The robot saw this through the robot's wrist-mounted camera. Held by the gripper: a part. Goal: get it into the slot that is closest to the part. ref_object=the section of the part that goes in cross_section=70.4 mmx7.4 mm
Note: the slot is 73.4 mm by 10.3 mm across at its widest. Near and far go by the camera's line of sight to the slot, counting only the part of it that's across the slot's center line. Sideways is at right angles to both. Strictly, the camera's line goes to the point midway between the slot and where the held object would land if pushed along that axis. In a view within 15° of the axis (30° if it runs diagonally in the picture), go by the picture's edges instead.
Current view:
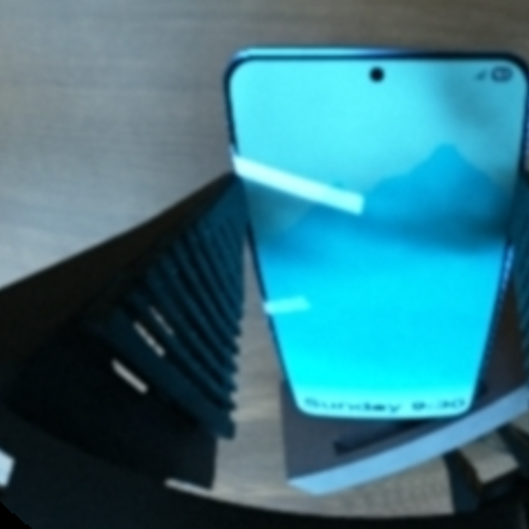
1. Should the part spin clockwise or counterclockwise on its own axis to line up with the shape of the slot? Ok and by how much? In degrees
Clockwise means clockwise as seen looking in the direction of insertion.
14° counterclockwise
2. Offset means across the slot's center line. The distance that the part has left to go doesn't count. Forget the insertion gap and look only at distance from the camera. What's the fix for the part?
Move it toward the camera.
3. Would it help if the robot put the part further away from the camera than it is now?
No
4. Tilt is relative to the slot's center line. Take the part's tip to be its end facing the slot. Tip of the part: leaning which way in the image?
Left
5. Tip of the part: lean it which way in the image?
Right
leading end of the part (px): (383, 411)
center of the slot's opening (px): (407, 420)
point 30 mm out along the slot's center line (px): (375, 395)
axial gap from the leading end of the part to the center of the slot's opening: 13.7 mm
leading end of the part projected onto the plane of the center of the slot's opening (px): (397, 422)
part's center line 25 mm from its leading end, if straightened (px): (353, 388)
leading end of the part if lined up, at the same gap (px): (393, 410)
